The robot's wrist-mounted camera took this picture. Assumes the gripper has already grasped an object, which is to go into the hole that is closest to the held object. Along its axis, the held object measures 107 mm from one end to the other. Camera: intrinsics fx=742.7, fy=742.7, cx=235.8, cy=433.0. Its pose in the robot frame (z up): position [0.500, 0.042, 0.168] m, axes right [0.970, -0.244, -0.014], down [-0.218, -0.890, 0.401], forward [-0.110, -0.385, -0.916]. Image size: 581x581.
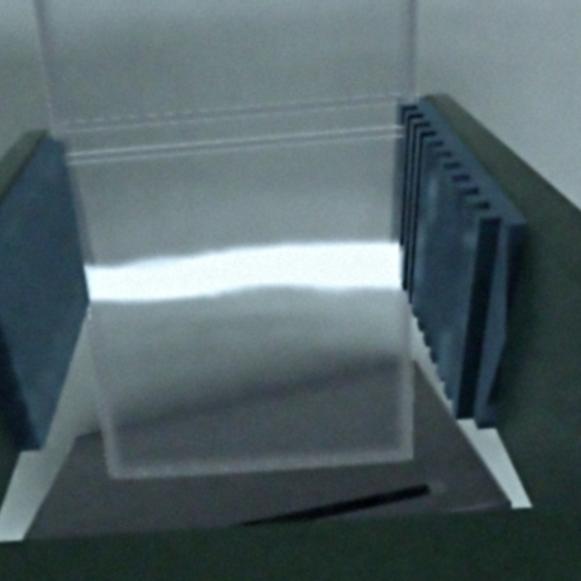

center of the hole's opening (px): (270, 523)
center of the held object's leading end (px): (259, 469)
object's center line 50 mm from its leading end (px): (236, 156)
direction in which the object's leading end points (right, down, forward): [0.08, 0.91, 0.42]
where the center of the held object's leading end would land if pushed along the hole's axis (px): (268, 503)
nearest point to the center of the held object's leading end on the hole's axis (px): (260, 487)
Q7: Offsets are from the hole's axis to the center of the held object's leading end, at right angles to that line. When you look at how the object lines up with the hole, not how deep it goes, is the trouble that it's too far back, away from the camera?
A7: Yes
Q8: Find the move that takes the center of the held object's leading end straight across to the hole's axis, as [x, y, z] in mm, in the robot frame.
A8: [0.1, 0.0, 6.7]
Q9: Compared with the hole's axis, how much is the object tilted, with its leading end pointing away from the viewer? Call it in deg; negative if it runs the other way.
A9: 2
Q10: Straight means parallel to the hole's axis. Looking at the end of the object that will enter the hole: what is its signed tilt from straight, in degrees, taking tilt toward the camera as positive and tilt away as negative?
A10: -2°
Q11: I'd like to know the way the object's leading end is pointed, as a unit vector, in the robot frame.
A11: [-0.17, -0.99, -0.02]
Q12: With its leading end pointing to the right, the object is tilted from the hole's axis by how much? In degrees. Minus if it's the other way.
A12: -9
